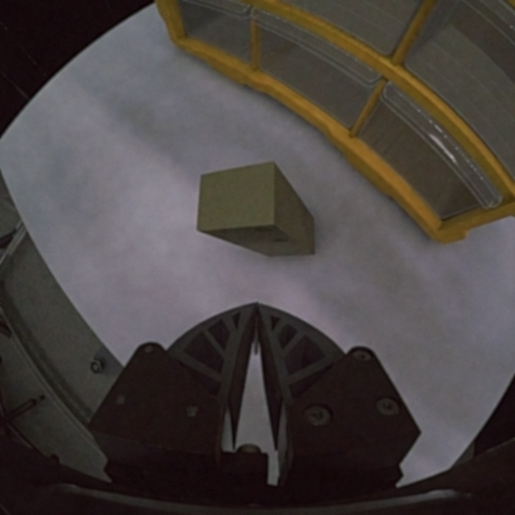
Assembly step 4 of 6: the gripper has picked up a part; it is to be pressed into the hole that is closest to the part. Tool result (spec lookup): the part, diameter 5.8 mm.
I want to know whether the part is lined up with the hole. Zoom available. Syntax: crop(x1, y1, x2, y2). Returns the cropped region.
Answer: crop(150, 200, 350, 400)
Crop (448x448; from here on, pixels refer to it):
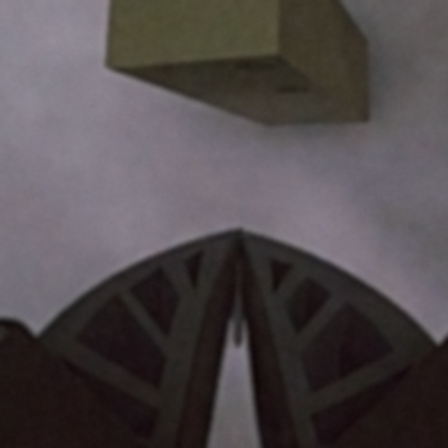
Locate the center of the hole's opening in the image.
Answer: (255, 66)
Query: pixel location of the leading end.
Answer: (239, 233)
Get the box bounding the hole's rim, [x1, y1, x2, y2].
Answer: [234, 62, 275, 71]
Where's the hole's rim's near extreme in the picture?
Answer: (255, 62)
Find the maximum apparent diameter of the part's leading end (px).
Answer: 28 px
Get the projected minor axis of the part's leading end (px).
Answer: 1 px
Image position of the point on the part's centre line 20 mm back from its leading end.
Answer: (238, 326)
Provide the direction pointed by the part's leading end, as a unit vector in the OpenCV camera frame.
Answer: [0.02, -0.99, 0.12]
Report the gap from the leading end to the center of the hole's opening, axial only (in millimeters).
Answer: 34.9 mm
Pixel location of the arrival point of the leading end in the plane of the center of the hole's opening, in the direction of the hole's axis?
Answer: (242, 69)
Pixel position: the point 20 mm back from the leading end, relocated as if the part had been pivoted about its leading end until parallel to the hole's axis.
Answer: (238, 326)
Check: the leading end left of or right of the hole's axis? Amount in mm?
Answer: left, 2.6 mm
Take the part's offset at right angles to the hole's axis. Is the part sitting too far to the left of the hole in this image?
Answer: Yes
